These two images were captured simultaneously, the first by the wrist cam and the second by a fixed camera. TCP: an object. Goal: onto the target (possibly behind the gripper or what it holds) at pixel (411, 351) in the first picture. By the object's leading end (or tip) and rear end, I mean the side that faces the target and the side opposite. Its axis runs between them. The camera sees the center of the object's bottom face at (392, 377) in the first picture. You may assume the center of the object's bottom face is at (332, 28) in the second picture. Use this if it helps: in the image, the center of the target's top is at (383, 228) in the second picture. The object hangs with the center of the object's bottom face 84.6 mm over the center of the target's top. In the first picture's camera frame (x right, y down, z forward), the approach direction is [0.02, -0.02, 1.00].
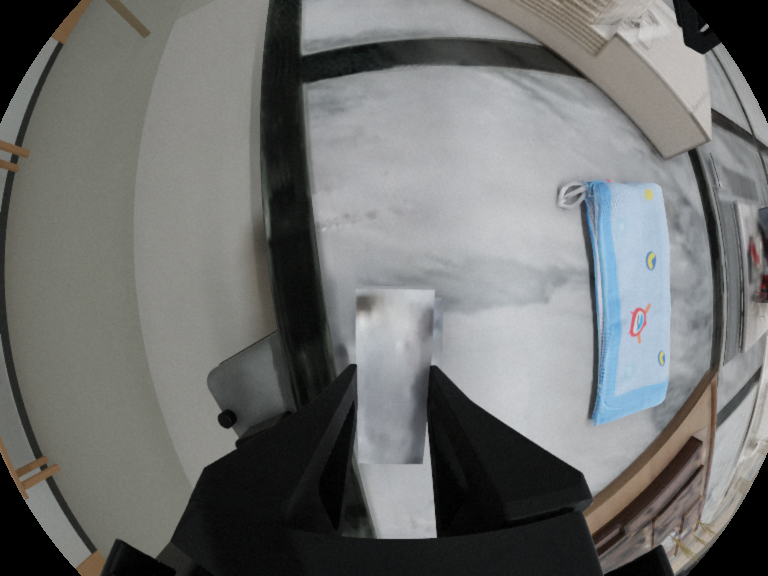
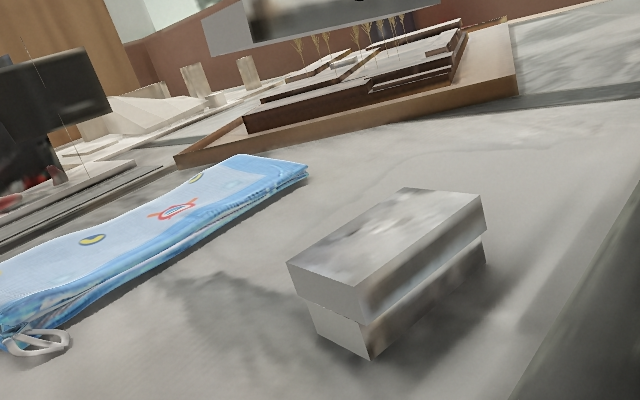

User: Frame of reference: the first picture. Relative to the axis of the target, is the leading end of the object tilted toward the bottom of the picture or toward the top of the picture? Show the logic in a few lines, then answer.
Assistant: Leading end at (392, 377)
10 mm back along its center line: (392, 387)
If it were straight, that would be at (393, 385)
The difference has a component of 2.0 px toward the bottom of the picture
At about 2.31 px/mm, that's 2.0 / 2.31 = 0.9 mm
Its rear end leans asin(0.9 / 10) = 5° that way, so its leading end points toward the top of the picture
Answer: Up

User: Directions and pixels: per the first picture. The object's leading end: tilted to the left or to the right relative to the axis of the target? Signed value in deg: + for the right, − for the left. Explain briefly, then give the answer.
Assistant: Leading end at (392, 377)
10 mm back along its center line: (392, 387)
If it were straight, that would be at (393, 385)
The difference has a component of 0.1 px to the left
At about 2.51 px/mm, that's 0.1 / 2.51 = 0.0 mm
Its rear end leans asin(0.0 / 10) = 0° that way
Answer: 0

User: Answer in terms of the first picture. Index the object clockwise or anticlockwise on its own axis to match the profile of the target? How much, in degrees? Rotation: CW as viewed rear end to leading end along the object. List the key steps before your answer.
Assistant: Across its leading end, its midline runs from (359, 376) to (426, 377)
Matched to the target, that would run from (359, 377) to (426, 377)
So it's rolled about 1° clockwise
Answer: 1° anticlockwise

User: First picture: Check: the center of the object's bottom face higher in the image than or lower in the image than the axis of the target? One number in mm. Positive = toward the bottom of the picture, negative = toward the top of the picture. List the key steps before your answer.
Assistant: Leading end at (392, 377), target at (411, 351)
Gap along the axis ≈ 84.6 mm
Pushed straight on, it lands at (391, 339)
Its miss has a component of 12.1 px toward the top of the picture
Scale that way ≈ 1.34 px/mm
Offset = 12.1 / 1.34 = 9.0 mm
Answer: -9.0

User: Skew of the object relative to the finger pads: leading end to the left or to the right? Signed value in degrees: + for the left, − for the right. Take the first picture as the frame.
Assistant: 0

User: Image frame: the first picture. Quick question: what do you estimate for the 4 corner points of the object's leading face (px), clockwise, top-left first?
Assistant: (359, 285), (430, 286), (420, 449), (360, 448)

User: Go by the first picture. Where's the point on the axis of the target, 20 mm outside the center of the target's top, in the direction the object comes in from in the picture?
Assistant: (414, 359)

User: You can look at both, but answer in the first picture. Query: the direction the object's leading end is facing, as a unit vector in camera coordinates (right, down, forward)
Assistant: [0.02, -0.10, 0.99]

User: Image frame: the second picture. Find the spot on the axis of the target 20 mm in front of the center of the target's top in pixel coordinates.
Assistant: (371, 186)

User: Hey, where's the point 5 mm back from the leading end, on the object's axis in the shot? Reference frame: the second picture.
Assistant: (328, 13)

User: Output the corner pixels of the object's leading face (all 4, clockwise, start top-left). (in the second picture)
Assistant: (211, 57), (253, 43), (440, 3), (385, 18)

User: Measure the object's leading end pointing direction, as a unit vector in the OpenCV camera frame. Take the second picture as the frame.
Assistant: [0.23, 0.93, 0.29]

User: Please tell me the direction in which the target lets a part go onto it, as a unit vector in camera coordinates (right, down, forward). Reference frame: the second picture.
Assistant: [0.30, 0.90, 0.33]

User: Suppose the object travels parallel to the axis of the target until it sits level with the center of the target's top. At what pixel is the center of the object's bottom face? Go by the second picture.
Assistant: (393, 243)
